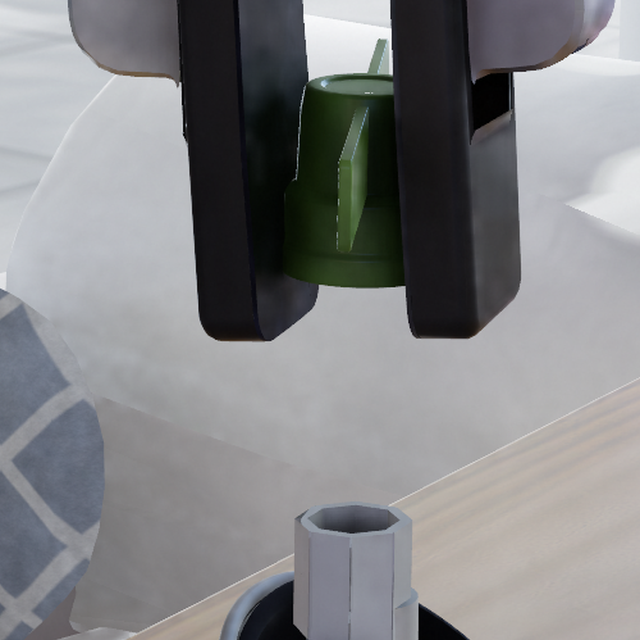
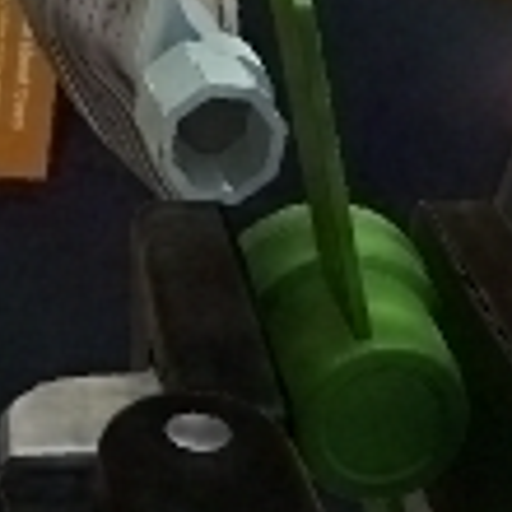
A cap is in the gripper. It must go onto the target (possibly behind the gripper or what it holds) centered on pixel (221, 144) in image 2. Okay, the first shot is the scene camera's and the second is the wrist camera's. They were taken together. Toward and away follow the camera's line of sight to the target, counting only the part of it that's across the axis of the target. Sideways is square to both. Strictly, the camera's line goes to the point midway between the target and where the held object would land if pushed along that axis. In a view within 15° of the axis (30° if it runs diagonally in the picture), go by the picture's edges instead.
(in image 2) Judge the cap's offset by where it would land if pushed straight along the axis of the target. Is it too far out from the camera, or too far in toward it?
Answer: Too far out from the camera, 3 mm.

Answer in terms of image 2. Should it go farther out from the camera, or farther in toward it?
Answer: Farther in toward the camera, 3 mm.
